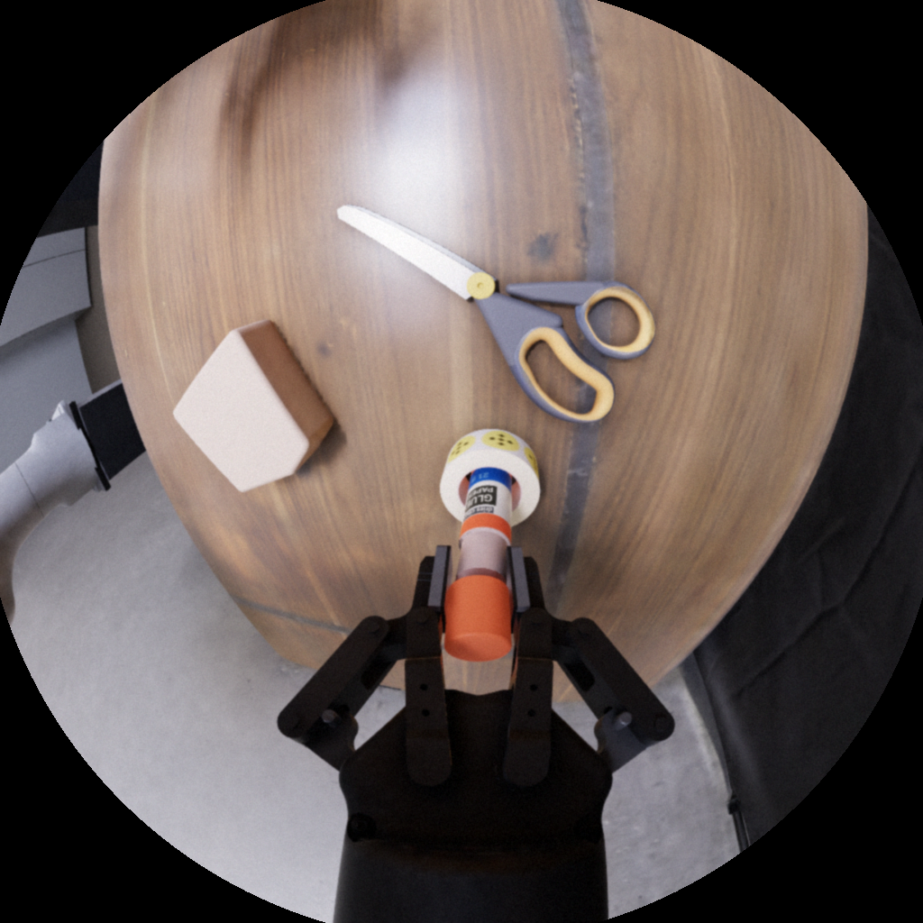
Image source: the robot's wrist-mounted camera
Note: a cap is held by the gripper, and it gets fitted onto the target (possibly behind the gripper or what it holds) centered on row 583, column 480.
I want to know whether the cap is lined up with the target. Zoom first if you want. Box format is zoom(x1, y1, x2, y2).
zoom(410, 520, 570, 680)
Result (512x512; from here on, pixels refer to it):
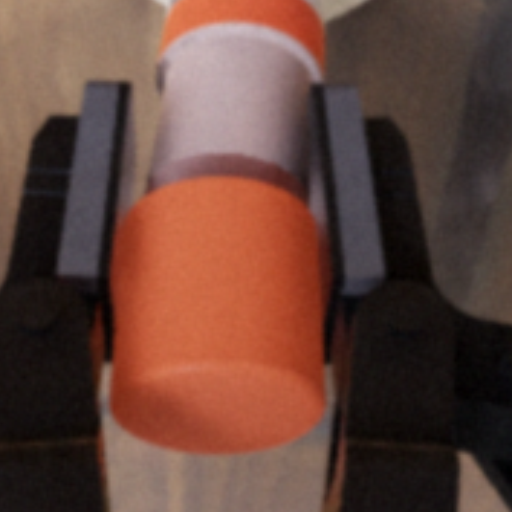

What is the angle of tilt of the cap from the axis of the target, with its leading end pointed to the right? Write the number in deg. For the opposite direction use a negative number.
-5

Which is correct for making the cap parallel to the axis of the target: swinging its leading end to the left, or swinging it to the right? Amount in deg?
5 degrees right

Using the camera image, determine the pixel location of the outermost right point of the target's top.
(309, 211)

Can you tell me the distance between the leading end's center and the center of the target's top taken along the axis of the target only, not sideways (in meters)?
0.0068

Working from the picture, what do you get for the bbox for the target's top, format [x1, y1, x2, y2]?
[144, 152, 310, 250]

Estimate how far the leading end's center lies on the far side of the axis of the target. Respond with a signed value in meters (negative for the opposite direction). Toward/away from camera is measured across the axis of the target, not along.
-0.0016

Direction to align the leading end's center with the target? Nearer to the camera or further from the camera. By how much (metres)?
0.0016 m further

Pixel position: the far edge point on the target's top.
(221, 250)

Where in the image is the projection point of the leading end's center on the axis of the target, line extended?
(222, 241)

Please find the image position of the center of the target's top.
(227, 204)

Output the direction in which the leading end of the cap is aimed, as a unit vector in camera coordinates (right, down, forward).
[0.04, -0.53, 0.85]

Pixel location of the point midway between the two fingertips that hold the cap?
(220, 154)

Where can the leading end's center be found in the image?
(219, 234)

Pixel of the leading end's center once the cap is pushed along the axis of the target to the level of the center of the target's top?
(223, 197)

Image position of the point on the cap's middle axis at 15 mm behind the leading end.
(218, 325)

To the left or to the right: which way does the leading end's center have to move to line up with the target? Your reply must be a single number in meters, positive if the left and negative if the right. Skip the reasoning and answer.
-0.0006

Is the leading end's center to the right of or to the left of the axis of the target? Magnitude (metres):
0.0006 m left

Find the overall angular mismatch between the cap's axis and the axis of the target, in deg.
5
